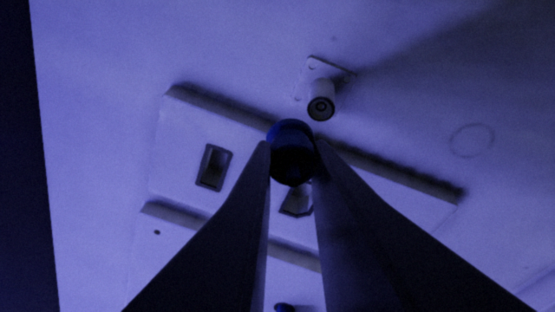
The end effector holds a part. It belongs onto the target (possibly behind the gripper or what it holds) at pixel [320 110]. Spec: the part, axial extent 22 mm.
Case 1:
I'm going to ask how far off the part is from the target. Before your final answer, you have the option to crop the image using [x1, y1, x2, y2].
[240, 90, 370, 220]
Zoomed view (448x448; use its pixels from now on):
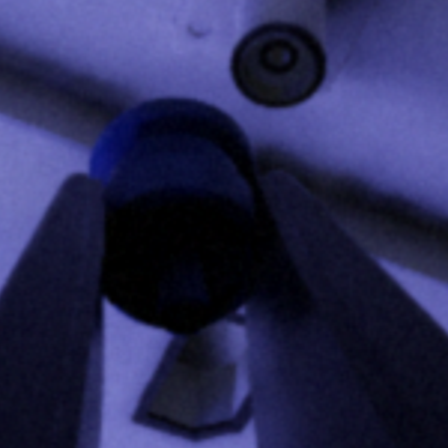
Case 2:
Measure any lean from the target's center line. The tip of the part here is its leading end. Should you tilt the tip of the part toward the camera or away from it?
toward
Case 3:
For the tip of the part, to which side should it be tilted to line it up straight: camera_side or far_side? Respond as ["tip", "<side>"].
["tip", "camera_side"]
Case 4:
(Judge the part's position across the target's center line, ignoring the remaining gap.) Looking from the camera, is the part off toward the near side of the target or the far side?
Far side
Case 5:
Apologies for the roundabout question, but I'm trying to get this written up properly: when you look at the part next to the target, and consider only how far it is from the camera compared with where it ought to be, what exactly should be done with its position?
Move it closer to the camera
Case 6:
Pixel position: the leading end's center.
(171, 169)
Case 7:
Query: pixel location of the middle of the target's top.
(278, 68)
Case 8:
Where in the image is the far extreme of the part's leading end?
(165, 239)
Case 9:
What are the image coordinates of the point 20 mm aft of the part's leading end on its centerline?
(187, 305)
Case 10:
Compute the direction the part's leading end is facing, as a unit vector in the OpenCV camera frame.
[-0.03, -0.54, 0.84]
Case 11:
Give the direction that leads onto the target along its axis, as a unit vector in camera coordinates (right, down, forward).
[0.13, -0.58, 0.80]
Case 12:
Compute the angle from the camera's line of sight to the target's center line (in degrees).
28 degrees
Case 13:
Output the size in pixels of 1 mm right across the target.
11.5
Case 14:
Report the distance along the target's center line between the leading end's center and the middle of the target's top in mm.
6.1 mm
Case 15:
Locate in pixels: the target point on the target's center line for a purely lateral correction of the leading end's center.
(276, 103)
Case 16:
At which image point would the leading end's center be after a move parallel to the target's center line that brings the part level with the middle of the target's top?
(178, 133)
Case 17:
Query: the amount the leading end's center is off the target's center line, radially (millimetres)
11.2 mm
